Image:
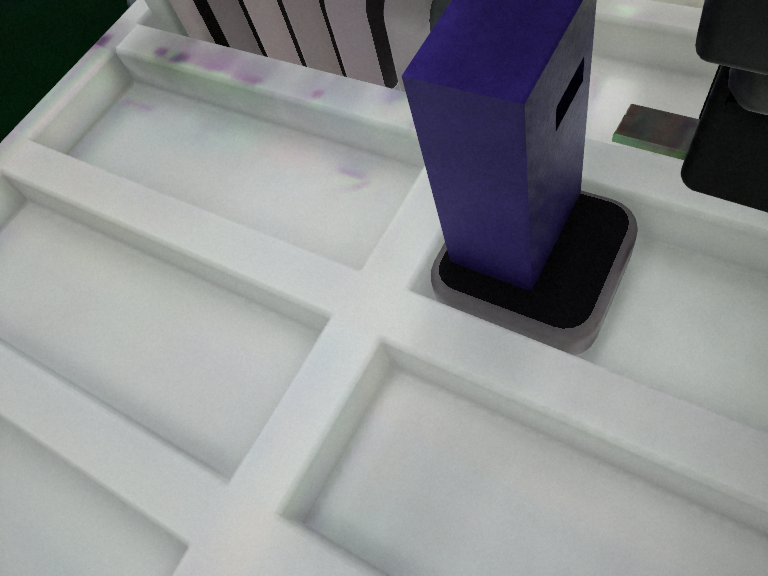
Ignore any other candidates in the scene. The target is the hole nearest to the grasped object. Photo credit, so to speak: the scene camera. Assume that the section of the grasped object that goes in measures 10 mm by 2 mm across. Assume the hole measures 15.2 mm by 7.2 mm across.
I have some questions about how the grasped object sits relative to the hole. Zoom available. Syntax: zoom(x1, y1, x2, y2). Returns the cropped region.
zoom(508, 0, 768, 260)
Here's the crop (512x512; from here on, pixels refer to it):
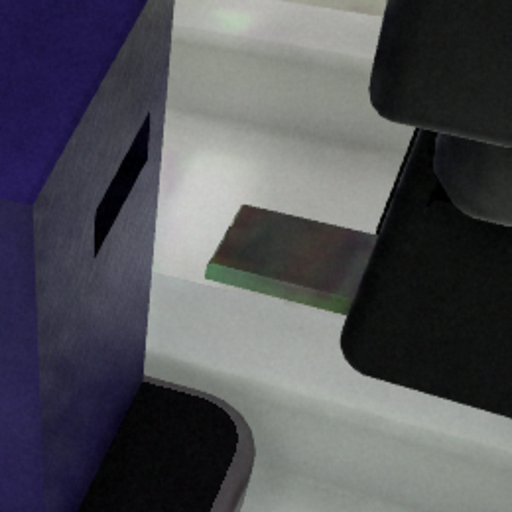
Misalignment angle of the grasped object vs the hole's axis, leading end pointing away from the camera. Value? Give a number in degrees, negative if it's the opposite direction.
+0.5
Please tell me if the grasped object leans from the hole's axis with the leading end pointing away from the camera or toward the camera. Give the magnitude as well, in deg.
Away, 0.5°
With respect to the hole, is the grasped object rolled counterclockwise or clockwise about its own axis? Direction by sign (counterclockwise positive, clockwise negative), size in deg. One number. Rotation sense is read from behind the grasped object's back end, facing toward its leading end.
-7.5
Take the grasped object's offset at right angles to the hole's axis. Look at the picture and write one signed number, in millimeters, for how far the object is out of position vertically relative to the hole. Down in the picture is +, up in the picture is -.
+3.1 mm
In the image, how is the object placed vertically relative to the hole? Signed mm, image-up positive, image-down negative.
-3.1 mm
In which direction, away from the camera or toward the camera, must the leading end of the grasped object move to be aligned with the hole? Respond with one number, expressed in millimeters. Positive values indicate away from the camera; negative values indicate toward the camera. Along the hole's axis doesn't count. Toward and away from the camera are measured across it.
-0.1
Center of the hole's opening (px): (122, 184)
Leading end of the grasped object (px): (223, 239)
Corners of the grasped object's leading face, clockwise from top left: (241, 201), (238, 217), (204, 278), (206, 263)
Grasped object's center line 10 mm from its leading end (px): (323, 264)
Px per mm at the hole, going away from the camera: 2.3
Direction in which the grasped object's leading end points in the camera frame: [-0.84, -0.36, 0.41]
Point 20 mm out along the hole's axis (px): (317, 227)
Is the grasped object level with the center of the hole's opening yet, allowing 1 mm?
No
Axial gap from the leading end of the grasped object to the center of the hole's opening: 11.7 mm
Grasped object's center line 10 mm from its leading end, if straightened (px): (323, 263)
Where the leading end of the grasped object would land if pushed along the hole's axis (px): (113, 214)
